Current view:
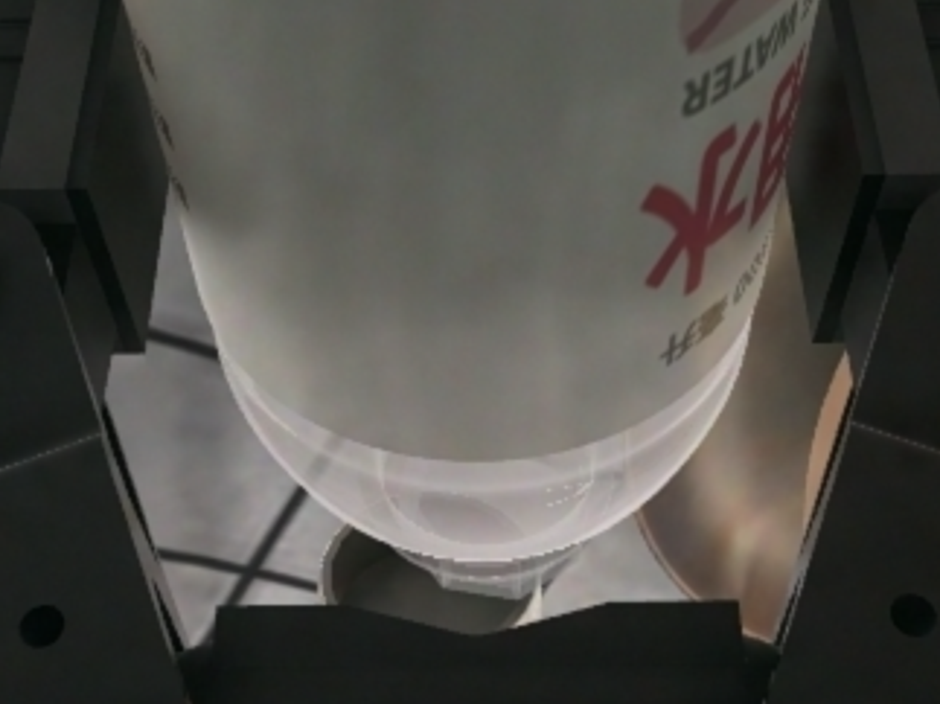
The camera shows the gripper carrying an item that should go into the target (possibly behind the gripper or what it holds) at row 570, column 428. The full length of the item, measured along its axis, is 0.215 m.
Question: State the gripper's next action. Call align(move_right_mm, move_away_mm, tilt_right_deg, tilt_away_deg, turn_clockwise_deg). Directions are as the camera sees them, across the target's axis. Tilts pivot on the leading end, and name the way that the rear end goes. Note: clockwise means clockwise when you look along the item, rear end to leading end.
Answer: align(-8.9, 0.5, 1, 13, 0)
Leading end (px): (496, 513)
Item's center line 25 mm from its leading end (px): (494, 403)
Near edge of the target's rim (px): (429, 651)
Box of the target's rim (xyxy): [331, 499, 525, 649]
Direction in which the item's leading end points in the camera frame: [0.03, 0.63, 0.78]
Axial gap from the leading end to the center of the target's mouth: 11 mm
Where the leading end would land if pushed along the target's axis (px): (496, 571)
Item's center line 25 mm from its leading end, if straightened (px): (495, 367)
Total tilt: 13°
